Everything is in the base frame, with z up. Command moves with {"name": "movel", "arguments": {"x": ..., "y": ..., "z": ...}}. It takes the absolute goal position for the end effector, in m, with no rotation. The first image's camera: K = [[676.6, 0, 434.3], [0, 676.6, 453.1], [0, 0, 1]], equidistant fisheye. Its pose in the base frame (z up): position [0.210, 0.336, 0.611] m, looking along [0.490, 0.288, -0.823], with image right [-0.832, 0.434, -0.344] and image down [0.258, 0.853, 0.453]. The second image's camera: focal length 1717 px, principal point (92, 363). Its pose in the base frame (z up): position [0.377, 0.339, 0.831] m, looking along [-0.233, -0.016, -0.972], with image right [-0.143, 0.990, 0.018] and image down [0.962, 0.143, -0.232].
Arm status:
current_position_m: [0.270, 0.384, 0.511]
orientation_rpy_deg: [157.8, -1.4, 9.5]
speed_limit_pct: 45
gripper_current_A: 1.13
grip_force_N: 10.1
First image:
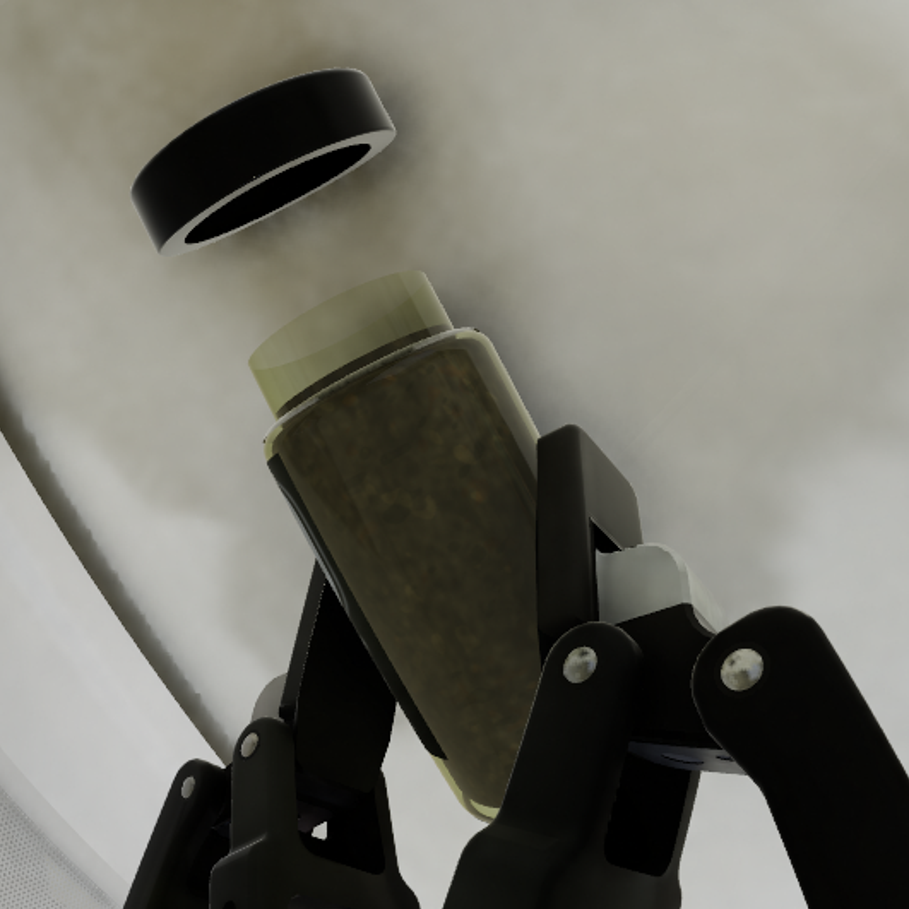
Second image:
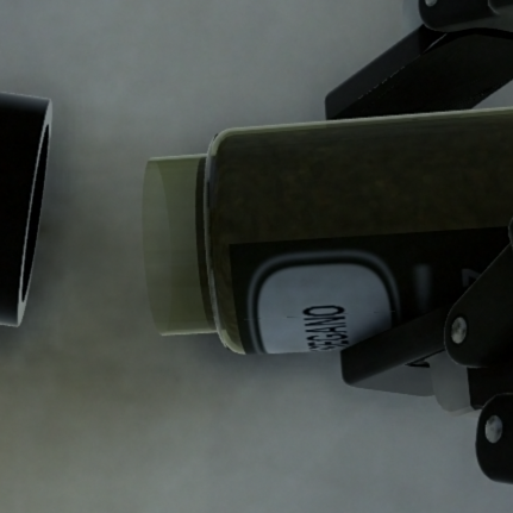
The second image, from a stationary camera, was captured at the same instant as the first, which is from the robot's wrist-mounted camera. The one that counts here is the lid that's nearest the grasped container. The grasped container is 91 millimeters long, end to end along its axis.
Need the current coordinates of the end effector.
[0.270, 0.384, 0.511]

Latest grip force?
10.1 N
